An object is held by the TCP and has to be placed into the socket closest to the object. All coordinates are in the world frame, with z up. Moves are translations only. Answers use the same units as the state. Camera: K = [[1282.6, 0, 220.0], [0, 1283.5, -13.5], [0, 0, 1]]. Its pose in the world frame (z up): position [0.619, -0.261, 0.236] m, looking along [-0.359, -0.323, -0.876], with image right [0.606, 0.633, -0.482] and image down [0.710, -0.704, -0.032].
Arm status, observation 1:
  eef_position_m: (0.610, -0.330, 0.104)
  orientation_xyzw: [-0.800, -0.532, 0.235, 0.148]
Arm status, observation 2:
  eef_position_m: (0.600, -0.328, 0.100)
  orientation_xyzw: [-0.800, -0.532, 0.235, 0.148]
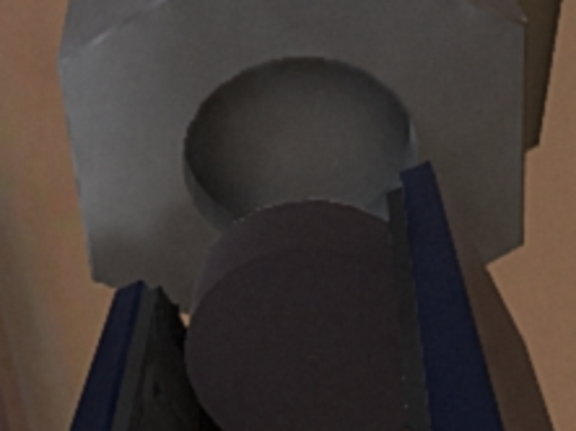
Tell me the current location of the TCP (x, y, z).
(0.600, -0.328, 0.100)
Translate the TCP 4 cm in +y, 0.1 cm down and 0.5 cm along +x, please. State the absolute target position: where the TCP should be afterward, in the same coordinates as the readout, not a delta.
(0.605, -0.288, 0.099)
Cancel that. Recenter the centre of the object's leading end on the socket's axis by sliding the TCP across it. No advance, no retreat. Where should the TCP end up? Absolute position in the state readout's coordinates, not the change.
(0.600, -0.328, 0.100)
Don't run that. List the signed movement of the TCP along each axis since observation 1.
(-0.010, 0.002, -0.004)
